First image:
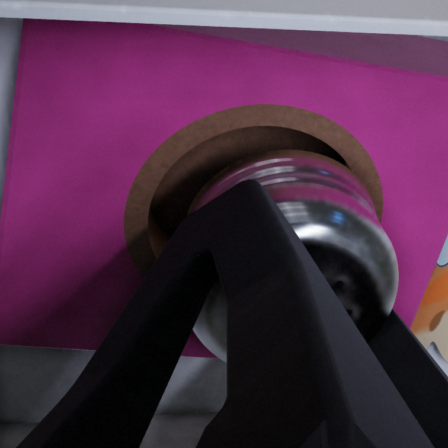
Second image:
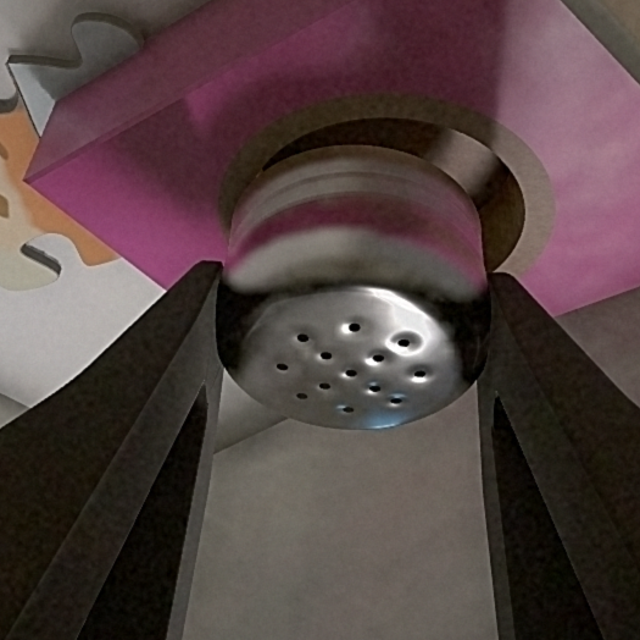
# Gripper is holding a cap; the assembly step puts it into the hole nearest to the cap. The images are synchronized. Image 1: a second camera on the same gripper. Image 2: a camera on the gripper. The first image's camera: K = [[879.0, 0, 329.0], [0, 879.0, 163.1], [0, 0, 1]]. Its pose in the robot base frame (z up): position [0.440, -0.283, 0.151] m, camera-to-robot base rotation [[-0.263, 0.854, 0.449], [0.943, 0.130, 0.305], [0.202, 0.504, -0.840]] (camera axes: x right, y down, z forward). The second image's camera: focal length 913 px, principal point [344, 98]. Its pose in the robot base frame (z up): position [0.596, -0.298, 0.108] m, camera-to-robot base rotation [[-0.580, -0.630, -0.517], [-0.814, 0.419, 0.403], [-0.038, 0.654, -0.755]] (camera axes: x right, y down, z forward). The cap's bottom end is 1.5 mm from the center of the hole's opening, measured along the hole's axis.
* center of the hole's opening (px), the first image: [257, 220]
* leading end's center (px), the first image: [281, 231]
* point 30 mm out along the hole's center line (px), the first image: [285, 337]
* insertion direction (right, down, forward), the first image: [-0.20, -0.50, 0.84]
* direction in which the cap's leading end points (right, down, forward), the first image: [-0.17, -0.52, 0.83]
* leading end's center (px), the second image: [355, 237]
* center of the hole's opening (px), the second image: [385, 220]
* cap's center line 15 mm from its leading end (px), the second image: [352, 329]
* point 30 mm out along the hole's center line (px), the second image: [384, 428]
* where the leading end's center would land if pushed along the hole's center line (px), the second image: [356, 228]
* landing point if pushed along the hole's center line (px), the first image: [279, 226]

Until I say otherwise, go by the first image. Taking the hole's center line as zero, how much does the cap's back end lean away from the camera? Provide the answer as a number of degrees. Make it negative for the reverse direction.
1

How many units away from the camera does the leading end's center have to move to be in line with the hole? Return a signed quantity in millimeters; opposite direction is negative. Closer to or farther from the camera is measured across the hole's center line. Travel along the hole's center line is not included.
-2.5

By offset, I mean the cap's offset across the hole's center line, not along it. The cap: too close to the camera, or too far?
Too far

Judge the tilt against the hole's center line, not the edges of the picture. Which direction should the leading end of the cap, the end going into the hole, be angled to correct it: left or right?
left

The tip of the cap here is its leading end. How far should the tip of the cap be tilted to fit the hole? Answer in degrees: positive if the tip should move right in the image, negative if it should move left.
-2°
